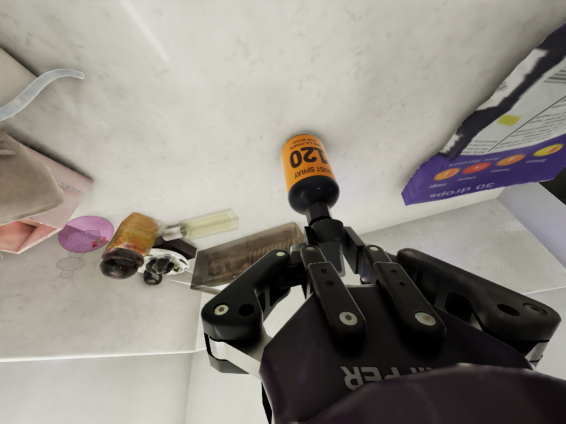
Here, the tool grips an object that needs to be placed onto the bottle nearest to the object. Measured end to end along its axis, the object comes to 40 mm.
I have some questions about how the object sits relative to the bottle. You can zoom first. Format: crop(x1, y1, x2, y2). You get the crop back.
crop(290, 190, 390, 290)
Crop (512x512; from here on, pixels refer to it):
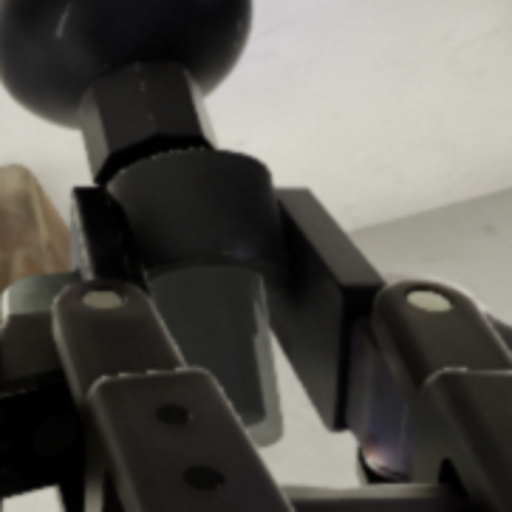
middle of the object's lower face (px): (187, 184)
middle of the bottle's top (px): (156, 169)
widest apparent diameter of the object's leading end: 166 px
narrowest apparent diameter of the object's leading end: 68 px
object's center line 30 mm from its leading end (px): (214, 371)
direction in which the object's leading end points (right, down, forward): [-0.02, -0.87, 0.50]
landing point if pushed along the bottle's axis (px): (182, 168)
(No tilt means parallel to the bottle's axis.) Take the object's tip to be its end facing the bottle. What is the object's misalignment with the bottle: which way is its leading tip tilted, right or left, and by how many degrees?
Right, 7 degrees
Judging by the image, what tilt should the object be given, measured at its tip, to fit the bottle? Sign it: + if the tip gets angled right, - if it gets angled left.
-7°
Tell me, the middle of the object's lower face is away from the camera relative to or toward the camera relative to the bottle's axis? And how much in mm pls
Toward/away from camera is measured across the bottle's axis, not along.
away, 1.9 mm
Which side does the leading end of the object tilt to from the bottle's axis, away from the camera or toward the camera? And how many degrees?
toward, 4°
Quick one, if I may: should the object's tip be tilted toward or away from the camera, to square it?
Away
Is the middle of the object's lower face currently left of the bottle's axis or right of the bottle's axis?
right
